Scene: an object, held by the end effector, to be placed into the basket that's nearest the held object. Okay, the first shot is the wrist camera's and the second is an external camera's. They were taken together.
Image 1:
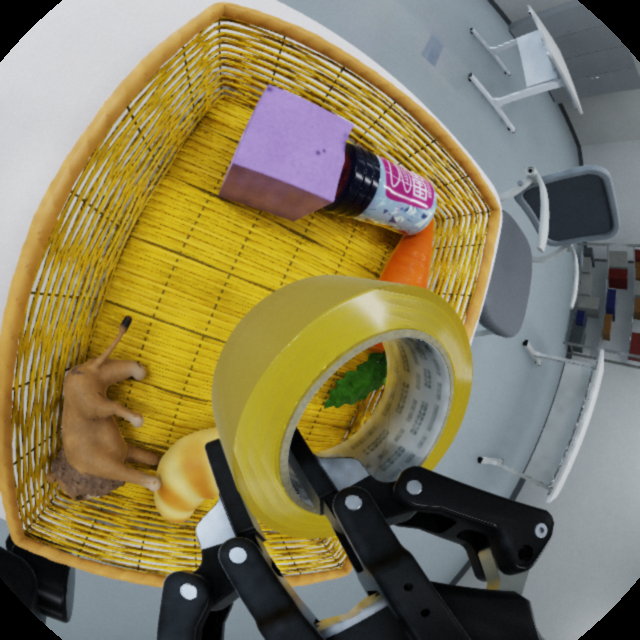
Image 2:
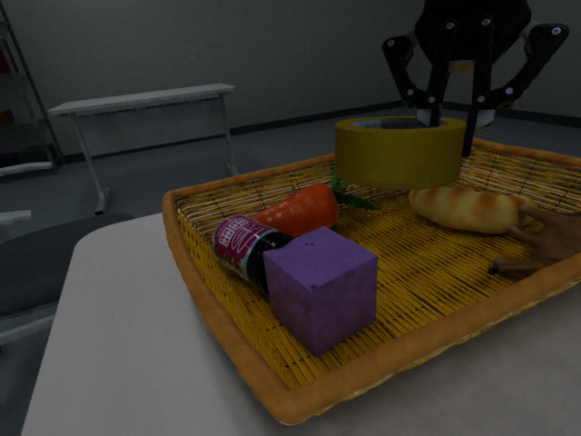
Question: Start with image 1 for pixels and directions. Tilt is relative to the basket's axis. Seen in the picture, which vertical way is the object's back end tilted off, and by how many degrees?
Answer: Down, 5°

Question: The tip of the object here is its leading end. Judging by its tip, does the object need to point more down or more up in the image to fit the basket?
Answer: down

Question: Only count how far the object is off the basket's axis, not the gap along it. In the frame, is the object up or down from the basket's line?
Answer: It's down from the line in the frame.

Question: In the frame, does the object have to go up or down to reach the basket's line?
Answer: It has to go up in the frame.

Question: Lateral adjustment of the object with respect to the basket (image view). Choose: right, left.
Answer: Left

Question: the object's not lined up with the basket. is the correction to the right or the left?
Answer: to the left
